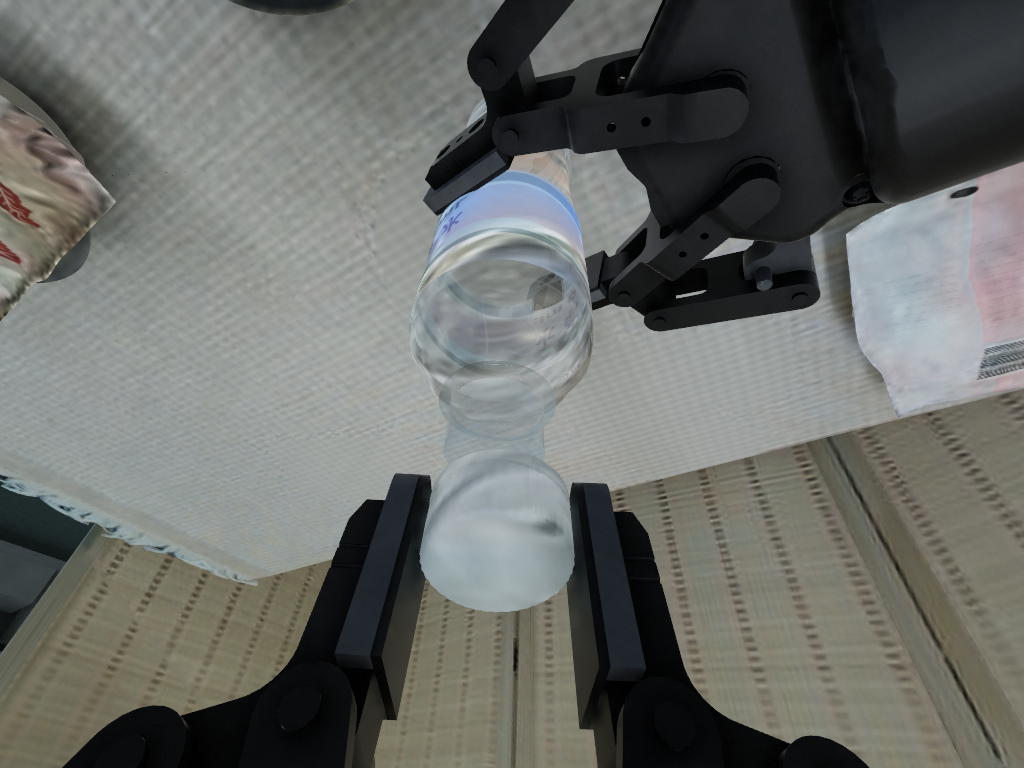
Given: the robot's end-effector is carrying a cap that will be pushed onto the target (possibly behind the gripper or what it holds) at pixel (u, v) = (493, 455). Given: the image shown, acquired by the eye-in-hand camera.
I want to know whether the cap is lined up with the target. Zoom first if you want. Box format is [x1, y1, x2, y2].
[360, 340, 680, 660]
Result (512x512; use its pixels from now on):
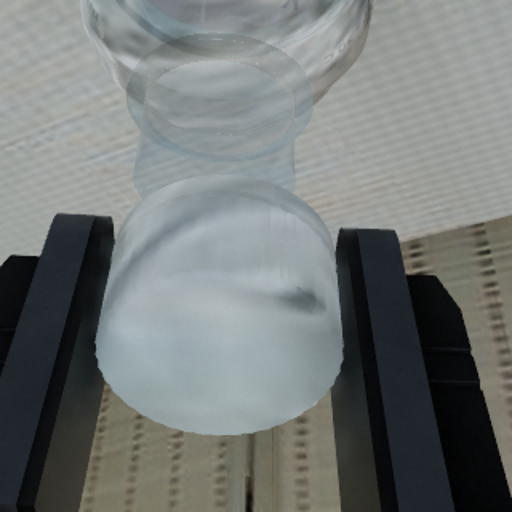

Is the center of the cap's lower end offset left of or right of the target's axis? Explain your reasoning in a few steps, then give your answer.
Leading end at (224, 262), target at (214, 184)
Gap along the axis ≈ 14.9 mm
Pushed straight on, it lands at (229, 174)
Its miss has a component of 15.1 px right
Scale that way ≈ 6.56 px/mm
Offset = 15.1 / 6.56 = 2.3 mm
Answer: Right

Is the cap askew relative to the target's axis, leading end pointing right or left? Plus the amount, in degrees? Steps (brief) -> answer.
Leading end at (224, 262)
10 mm back along its center line: (222, 320)
If it were straight, that would be at (220, 332)
The difference has a component of 1.0 px right
At about 7.88 px/mm, that's 1.0 / 7.88 = 0.1 mm
Its tail end leans asin(0.1 / 10) = 1° that way, so its leading end points left
Answer: 1 degree left

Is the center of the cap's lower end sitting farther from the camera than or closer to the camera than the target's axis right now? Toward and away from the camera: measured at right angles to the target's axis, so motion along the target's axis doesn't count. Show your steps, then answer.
Leading end at (224, 262), target at (214, 184)
Gap along the axis ≈ 14.9 mm
Pushed straight on, it lands at (229, 174)
Its miss has a component of 11.1 px closer to the camera
Scale that way ≈ 3.87 px/mm
Offset = 11.1 / 3.87 = 2.9 mm
Answer: Closer

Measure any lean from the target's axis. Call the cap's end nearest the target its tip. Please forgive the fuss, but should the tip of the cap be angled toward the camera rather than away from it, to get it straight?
Yes

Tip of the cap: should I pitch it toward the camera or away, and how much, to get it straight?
Toward, 15°

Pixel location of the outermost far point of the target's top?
(211, 228)

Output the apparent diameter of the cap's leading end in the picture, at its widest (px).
221

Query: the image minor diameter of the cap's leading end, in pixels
162

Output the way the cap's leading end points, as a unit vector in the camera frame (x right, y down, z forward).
[0.01, -0.52, 0.86]
